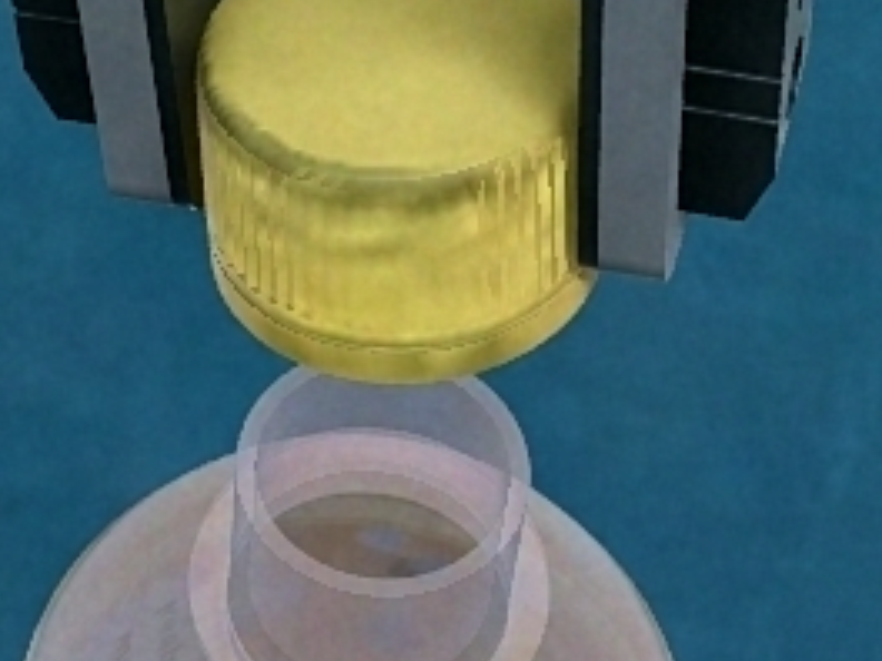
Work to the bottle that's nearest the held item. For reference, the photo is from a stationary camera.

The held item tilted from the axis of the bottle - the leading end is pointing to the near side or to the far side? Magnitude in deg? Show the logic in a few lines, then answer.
Leading end at x=407, y=237
20 mm back along its center line: x=397, y=46
If it were straight, that would be at x=429, y=78
The difference has a component of 31.4 px to the far side
At about 10.85 px/mm, that's 31.4 / 10.85 = 2.9 mm
Its rear end leans asin(2.9 / 20) = 8° that way, so its leading end points to the near side
=> Near side, 8 degrees
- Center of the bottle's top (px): x=383, y=468
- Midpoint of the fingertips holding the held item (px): x=415, y=97
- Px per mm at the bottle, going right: 11.7
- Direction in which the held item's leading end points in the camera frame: [0.06, 0.64, 0.76]
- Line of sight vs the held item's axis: 44 degrees
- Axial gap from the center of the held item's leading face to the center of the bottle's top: 33.7 mm
